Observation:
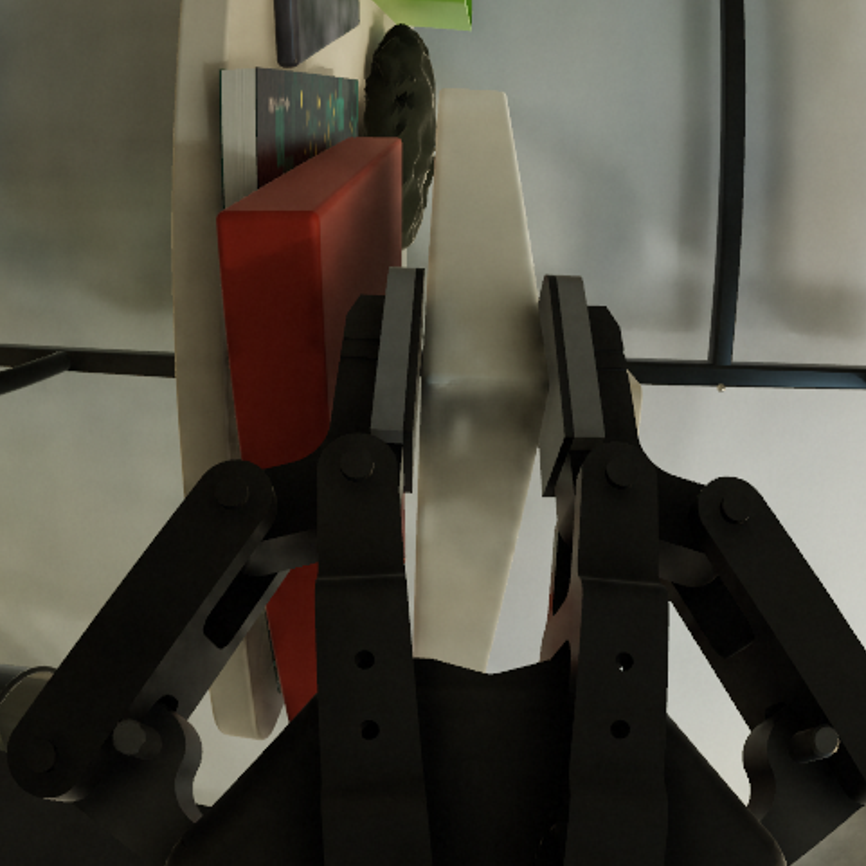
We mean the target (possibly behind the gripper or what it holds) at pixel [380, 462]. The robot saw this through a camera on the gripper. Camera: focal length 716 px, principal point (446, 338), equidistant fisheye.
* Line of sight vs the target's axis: 82°

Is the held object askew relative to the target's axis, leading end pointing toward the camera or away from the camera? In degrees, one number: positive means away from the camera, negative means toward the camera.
-4

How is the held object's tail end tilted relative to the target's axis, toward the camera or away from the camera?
Away
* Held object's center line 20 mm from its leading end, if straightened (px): (480, 448)

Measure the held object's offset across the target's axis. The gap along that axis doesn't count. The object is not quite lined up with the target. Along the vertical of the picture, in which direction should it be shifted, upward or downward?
Downward

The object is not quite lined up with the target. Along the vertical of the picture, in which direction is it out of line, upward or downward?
Upward
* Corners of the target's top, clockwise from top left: (318, 212), (402, 137), (406, 558), (365, 800)
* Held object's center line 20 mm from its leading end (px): (480, 447)
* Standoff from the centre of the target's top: 15 mm

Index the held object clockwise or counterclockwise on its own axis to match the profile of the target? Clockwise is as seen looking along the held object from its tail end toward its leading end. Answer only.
Clockwise

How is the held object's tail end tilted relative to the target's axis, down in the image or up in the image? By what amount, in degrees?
0°
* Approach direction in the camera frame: [-1.00, -0.04, 0.05]

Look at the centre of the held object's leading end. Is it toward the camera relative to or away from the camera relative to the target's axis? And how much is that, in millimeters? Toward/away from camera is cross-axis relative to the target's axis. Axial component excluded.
Can't tell exactly from this view: probably between 12 mm toward and 7 mm away. I'd look again from closer, or from another side.
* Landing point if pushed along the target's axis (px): (378, 443)
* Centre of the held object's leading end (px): (422, 445)
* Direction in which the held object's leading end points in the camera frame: [-1.00, -0.05, -0.02]
